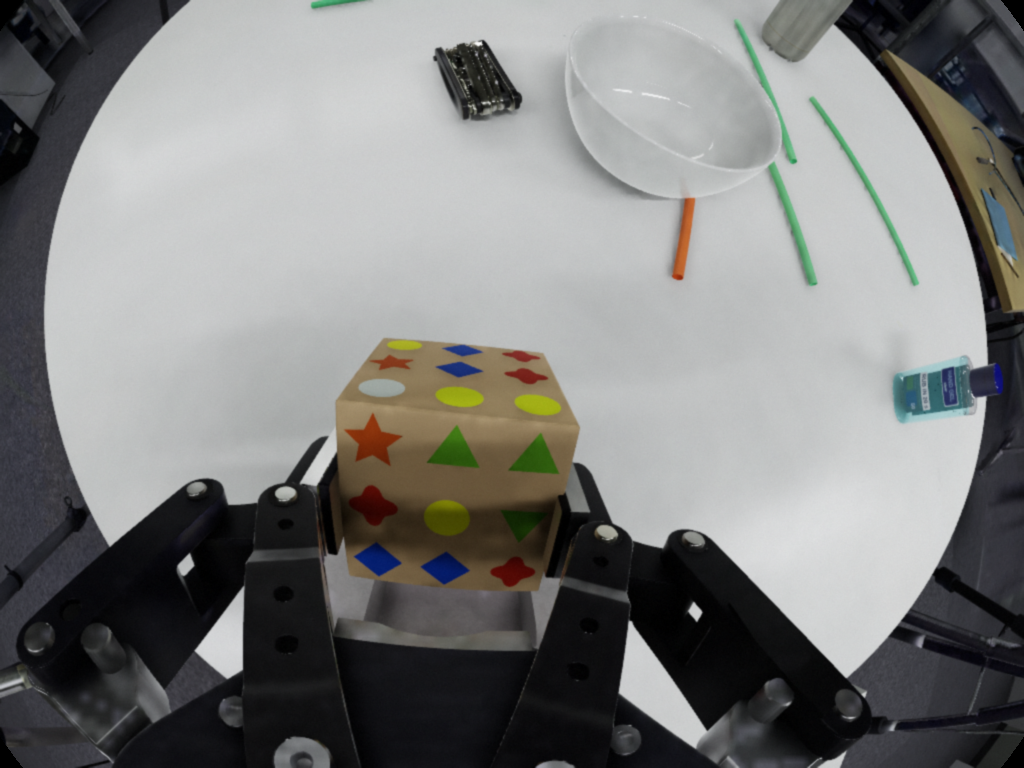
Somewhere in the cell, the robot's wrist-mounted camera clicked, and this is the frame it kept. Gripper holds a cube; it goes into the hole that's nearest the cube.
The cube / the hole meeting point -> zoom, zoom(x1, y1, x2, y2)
zoom(210, 328, 650, 768)
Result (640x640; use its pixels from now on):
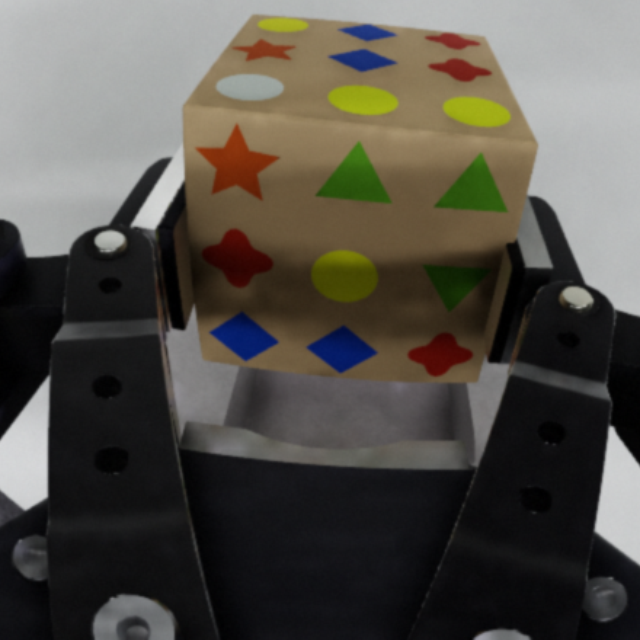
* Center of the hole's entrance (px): [353, 375]
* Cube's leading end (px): [348, 292]
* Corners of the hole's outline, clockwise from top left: [259, 298], [455, 314], [480, 465], [217, 446]
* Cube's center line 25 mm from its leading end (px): [352, 199]
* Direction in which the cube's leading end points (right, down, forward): [-0.11, 0.93, 0.35]
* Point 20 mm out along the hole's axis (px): [357, 312]
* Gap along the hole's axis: 25.7 mm
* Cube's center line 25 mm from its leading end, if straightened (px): [354, 193]
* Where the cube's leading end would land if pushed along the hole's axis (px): [343, 375]
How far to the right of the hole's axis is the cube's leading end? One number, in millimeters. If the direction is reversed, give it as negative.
-2.3
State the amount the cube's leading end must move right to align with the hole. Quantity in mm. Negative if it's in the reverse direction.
2.3
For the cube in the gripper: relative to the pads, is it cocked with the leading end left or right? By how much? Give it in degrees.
2° right
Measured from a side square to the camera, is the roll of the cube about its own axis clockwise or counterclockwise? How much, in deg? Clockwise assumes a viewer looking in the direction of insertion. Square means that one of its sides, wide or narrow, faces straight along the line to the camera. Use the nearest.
1° clockwise
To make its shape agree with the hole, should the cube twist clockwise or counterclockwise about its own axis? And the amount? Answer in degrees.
1° clockwise
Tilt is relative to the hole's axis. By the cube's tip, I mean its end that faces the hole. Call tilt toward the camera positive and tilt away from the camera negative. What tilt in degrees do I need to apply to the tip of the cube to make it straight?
+5°
